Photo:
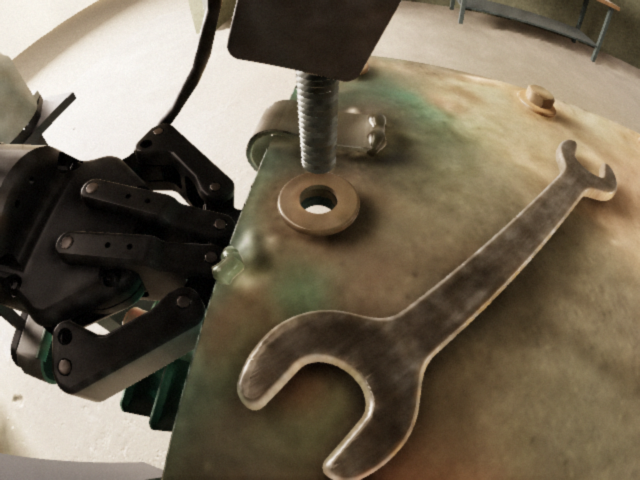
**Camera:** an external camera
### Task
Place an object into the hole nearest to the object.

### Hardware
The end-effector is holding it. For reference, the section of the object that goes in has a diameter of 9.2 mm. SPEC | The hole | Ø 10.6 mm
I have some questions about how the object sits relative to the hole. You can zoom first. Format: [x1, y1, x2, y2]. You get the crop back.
[160, 20, 410, 270]
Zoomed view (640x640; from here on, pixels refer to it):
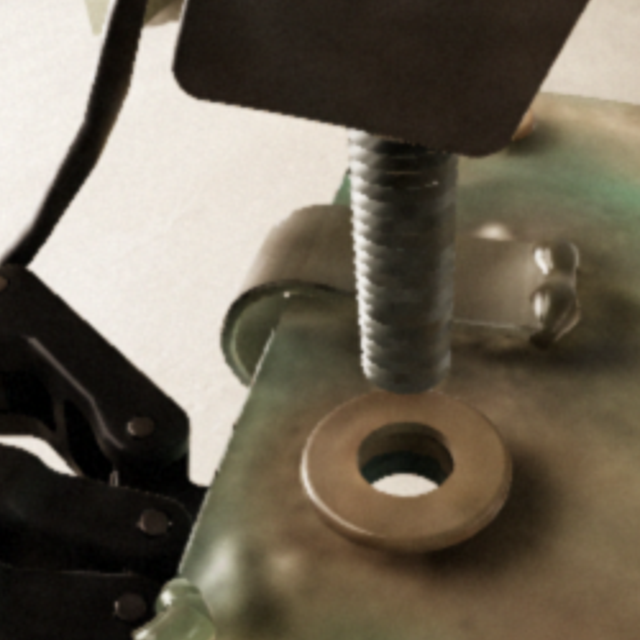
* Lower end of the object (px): [406, 366]
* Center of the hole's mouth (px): [405, 457]
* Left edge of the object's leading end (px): [362, 366]
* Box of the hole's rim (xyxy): [356, 422, 455, 495]
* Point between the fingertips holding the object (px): [347, 34]
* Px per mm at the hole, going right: 8.9
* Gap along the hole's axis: 11 mm
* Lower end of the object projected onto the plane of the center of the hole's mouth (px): [406, 440]
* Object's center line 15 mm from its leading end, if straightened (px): [406, 247]

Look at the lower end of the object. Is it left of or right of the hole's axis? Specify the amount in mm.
0 mm

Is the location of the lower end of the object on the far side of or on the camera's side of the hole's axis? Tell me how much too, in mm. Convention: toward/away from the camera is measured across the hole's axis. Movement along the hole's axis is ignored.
3 mm to the far side

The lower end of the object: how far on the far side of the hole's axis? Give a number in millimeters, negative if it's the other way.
3

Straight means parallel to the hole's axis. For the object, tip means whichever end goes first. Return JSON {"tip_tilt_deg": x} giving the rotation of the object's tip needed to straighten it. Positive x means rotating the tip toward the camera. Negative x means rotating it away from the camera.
{"tip_tilt_deg": 6}
